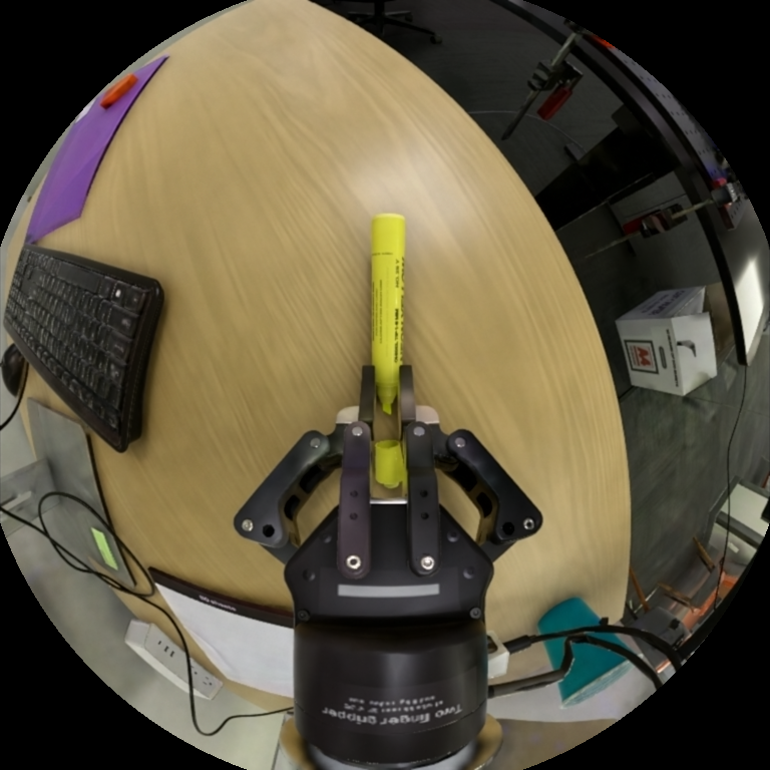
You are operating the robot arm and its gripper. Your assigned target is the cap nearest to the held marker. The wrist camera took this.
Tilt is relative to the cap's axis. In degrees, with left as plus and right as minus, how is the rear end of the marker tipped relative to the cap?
-5°
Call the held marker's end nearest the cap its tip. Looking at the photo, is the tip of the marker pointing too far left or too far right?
It's pointing too far left.
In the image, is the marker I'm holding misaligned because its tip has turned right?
No
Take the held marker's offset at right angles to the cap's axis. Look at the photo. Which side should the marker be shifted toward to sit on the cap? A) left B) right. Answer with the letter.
A
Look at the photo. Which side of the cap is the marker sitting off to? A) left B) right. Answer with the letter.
B
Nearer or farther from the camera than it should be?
farther
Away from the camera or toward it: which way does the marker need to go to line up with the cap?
toward
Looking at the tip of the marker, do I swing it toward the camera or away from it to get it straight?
Toward
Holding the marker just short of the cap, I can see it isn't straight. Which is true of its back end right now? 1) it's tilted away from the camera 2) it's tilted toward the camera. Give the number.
2
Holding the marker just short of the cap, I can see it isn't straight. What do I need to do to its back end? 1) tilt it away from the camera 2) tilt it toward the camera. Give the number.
1
